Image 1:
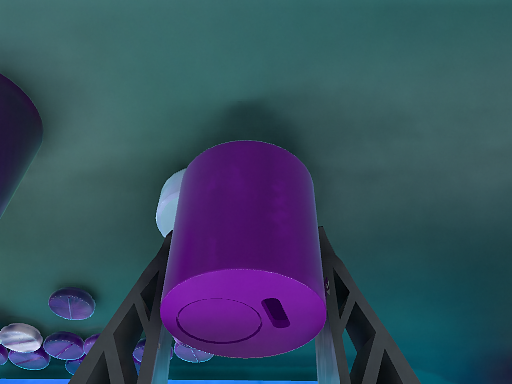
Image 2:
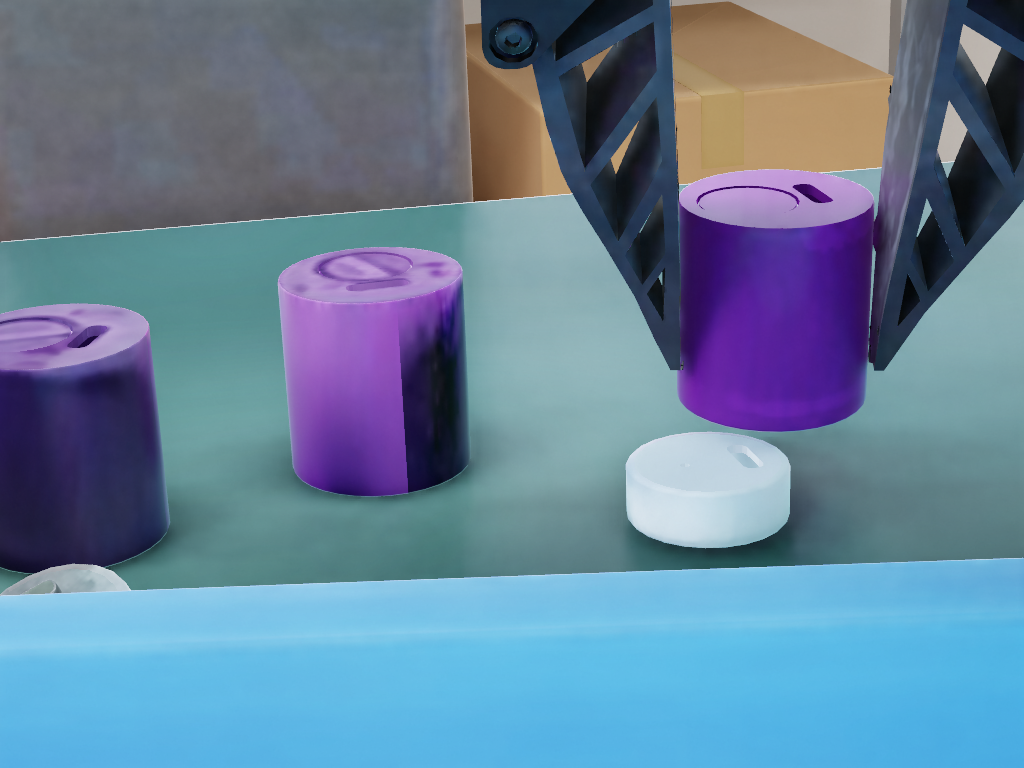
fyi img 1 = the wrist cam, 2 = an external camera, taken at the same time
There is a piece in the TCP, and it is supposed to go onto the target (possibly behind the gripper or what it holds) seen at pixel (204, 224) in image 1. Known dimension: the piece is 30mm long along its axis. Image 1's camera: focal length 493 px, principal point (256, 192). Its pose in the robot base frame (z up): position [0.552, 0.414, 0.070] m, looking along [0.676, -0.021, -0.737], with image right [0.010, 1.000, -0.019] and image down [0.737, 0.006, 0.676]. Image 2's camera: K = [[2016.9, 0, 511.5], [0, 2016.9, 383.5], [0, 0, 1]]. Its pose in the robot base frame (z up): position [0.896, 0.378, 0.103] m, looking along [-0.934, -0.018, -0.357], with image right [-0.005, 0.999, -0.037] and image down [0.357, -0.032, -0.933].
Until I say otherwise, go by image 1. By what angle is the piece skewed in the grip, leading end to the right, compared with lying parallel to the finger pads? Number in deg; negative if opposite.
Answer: 1

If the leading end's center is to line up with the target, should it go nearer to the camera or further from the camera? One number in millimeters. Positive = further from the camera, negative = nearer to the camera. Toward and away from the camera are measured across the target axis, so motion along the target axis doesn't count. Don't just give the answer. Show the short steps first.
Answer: Image 1: leading end at (247, 191), target at (204, 224)
Image 2: leading end at (770, 394), target at (707, 461)
Let g be the gap along the axis, d the offset away from image 1's camera, and s the offset to the right in image 1
s ≈ 8.7 mm
In image 1 it looks -7.9 mm out along the axis: 0.73 g + 0.68 d - 0.04 s = -7.9
In image 2 it looks 9.9 mm out along the axis: 0.92 g - 0.39 d - 0.01 s = 9.9
Solving: g = 4.2 mm, d = -15.6 mm
=> 15.6

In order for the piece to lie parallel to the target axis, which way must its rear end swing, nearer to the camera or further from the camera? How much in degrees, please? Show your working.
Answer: Leading end at (247, 191)
30 mm back along its center line: (243, 318)
If it were straight, that would be at (241, 315)
The difference has a component of 3.4 px further from the camera
At about 3.47 px/mm, that's 3.4 / 3.47 = 1.0 mm
Its rear end leans asin(1.0 / 30) = 2° that way, so its leading end points nearer to the camera
=> 2° nearer

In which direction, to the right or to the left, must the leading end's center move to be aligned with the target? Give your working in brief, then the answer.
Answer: Leading end at (247, 191), target at (204, 224)
Gap along the axis ≈ 4.2 mm
Pushed straight on, it lands at (248, 177)
Its miss has a component of 38.9 px to the right
Scale that way ≈ 4.47 px/mm
Offset = 38.9 / 4.47 = 8.7 mm
=> left
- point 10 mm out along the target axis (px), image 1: (200, 257)
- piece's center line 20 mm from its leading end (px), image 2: (774, 265)
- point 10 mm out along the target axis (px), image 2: (707, 395)
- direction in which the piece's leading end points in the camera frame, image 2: [0.03, 0.92, 0.39]
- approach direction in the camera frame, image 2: [0.04, 0.93, 0.36]
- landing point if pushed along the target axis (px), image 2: (770, 420)
